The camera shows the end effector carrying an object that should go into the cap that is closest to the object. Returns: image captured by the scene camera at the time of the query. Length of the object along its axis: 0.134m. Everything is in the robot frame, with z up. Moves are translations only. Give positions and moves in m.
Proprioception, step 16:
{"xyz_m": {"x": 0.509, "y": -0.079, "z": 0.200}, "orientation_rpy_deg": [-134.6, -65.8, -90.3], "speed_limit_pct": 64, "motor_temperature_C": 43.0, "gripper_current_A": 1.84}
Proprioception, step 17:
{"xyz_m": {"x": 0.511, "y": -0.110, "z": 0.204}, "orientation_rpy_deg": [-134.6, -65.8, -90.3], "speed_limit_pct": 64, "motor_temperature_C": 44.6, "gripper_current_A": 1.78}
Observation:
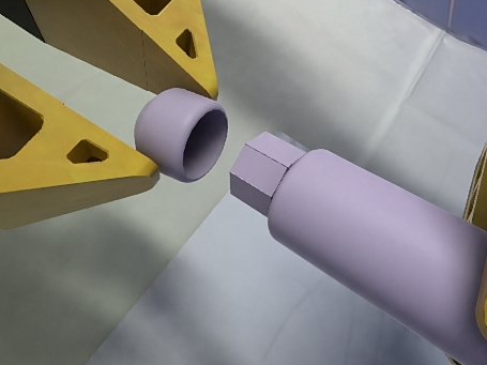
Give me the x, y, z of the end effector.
{"x": 0.511, "y": -0.110, "z": 0.204}
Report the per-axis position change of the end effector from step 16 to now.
{"x": 0.002, "y": -0.031, "z": 0.004}
